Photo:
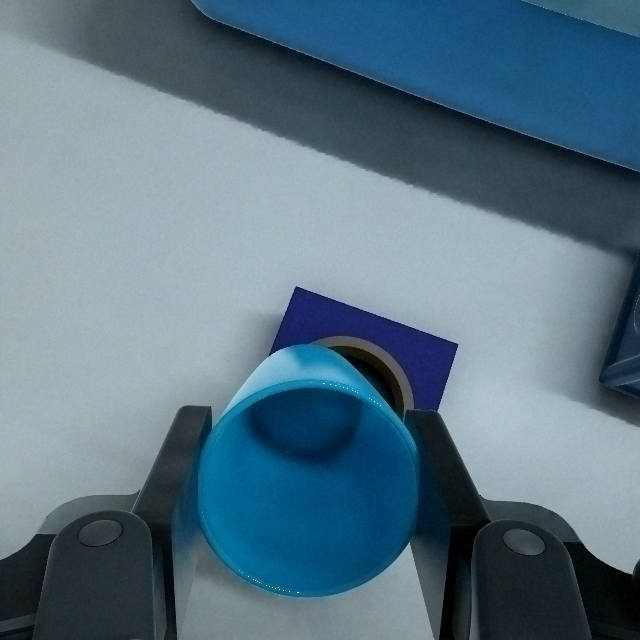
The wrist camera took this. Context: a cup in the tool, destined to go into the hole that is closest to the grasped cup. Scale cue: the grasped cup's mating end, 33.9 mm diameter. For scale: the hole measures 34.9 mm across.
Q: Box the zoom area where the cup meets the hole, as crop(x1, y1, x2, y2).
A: crop(90, 240, 470, 620)
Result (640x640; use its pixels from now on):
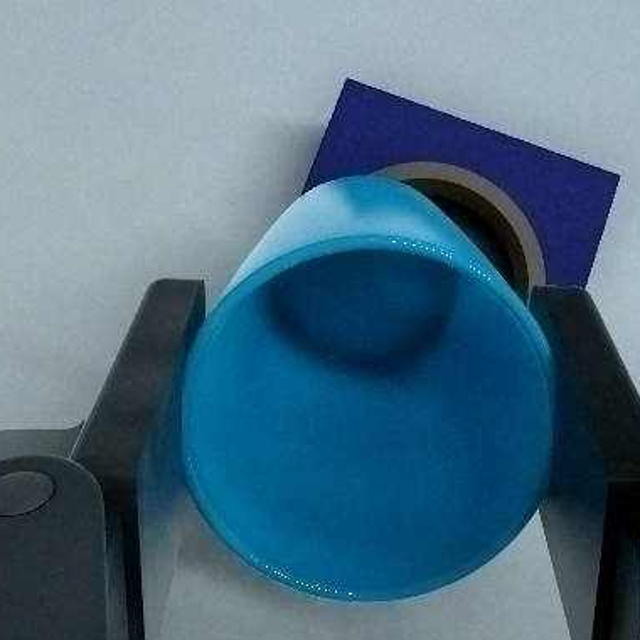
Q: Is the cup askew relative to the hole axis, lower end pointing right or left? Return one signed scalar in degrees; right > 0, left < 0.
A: -1
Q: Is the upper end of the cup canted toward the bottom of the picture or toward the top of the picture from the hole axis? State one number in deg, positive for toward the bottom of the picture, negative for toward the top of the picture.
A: 23
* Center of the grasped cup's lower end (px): [362, 272]
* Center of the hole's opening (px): [424, 280]
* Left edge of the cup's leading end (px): [261, 272]
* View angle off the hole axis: 7 degrees
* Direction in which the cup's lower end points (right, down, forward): [-0.04, -0.16, 0.99]
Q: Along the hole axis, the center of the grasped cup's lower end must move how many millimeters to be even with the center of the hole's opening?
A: Can't tell exactly from nearly end-on: about 8 to 26 mm. A look from the side would settle it.
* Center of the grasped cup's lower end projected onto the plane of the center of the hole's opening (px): [362, 281]
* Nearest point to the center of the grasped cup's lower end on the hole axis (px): [430, 271]
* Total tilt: 23 degrees
